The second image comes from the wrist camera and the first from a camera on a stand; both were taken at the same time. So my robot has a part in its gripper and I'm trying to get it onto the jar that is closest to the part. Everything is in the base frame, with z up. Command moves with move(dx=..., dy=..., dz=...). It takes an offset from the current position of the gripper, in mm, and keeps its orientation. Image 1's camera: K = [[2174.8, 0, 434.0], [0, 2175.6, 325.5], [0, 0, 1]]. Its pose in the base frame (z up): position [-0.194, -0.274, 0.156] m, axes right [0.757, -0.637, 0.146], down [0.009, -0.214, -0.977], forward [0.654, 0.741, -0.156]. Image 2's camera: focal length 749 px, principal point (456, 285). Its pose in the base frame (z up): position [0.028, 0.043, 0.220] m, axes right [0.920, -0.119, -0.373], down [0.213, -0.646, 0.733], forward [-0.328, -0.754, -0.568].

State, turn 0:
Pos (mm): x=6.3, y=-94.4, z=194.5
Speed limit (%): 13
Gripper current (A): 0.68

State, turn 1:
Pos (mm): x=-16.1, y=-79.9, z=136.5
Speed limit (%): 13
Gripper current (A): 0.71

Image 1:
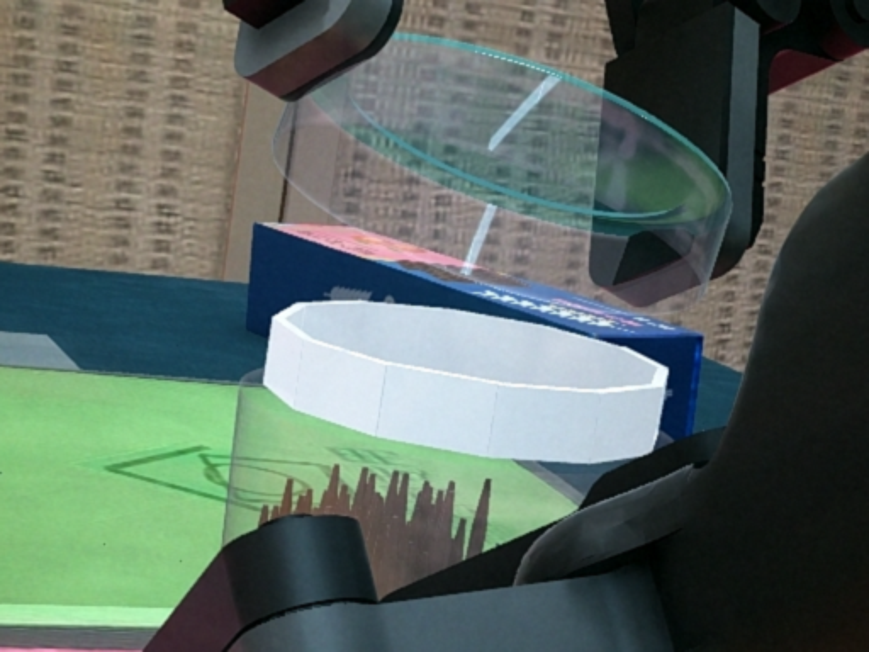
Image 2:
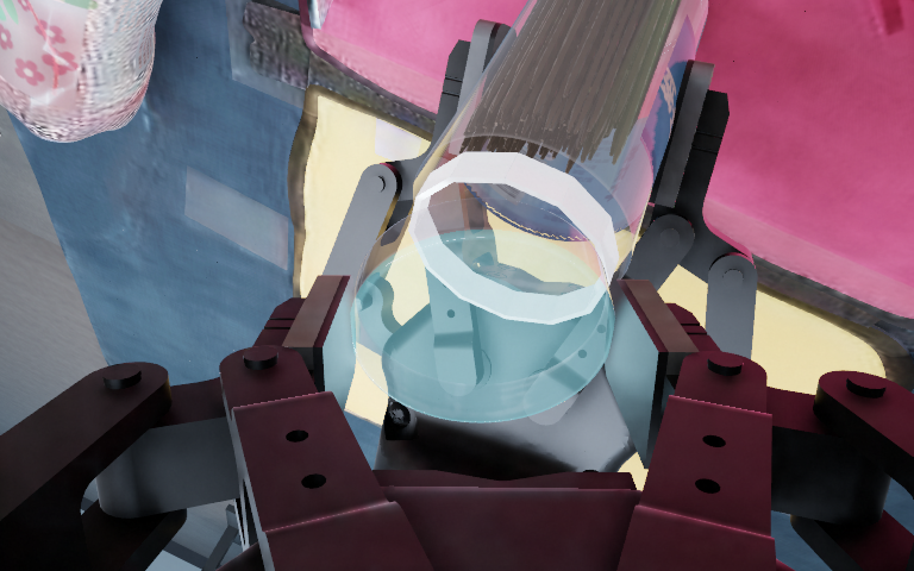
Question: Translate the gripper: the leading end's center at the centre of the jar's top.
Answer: move(dx=0.5, dy=-0.4, dz=-14.0)
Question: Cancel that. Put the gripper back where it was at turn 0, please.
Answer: move(dx=22.4, dy=-14.5, dz=58.0)
